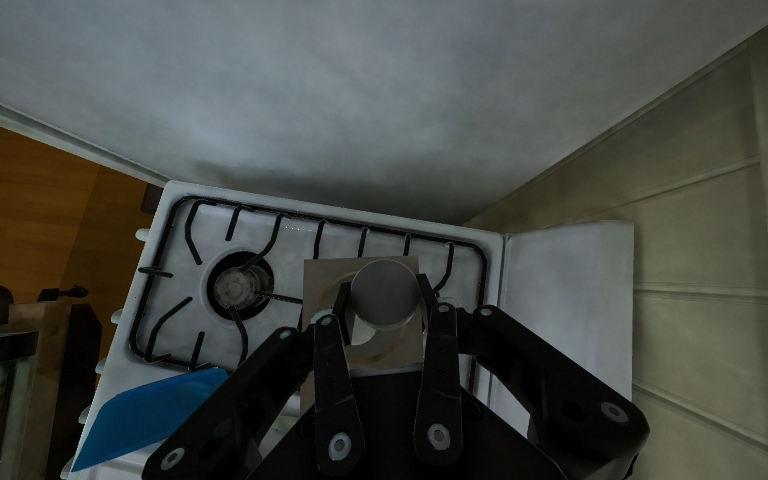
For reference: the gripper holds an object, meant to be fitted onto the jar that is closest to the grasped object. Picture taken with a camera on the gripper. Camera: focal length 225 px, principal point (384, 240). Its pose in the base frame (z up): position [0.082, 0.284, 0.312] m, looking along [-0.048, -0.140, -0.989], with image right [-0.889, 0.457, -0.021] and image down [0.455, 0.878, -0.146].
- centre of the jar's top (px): (354, 320)
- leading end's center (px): (385, 296)
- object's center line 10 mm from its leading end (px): (384, 291)
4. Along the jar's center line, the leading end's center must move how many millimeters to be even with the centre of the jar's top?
Hard to tell from nearly end-on: roughly 23 to 44 mm. A side view would settle it.
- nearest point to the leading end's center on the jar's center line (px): (347, 330)
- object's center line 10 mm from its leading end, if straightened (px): (385, 297)
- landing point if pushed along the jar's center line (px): (385, 292)
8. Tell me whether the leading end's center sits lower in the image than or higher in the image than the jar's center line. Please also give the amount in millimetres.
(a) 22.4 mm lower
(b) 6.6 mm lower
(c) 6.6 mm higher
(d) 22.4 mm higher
d
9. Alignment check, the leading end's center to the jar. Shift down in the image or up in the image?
down
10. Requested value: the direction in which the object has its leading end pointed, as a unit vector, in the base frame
[0.14, 0.33, -0.93]
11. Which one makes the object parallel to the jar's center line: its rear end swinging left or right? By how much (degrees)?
right, 1.5°
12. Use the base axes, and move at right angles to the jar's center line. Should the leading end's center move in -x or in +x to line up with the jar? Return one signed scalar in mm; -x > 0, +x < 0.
-33.1
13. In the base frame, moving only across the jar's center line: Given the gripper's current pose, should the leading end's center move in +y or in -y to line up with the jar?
+y
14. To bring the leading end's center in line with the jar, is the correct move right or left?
left
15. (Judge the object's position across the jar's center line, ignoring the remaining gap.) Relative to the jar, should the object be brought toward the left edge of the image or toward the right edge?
It should be brought toward the left edge.
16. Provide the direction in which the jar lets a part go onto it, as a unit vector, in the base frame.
[0.00, 0.00, -1.00]
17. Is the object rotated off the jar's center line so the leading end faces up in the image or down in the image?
down
